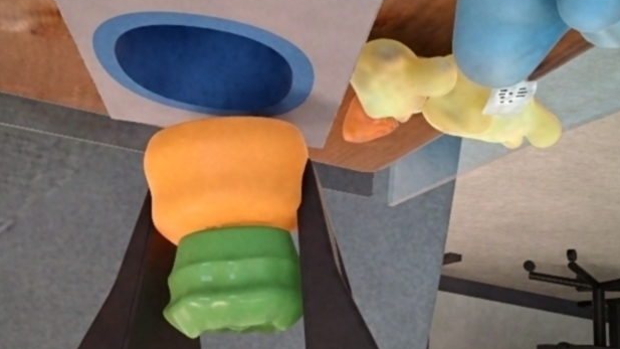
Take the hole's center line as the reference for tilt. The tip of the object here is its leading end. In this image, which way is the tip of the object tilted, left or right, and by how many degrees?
Left, 12 degrees

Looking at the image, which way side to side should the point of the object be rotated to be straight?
Right

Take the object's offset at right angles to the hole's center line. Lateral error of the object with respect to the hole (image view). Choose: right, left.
Right

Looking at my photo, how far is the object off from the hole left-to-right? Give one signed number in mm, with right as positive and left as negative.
+7.4 mm

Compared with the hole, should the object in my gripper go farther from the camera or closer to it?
It should go closer to the camera.

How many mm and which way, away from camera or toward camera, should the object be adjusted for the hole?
13.7 mm toward the camera.

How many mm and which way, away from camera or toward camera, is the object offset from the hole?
13.7 mm away from the camera.
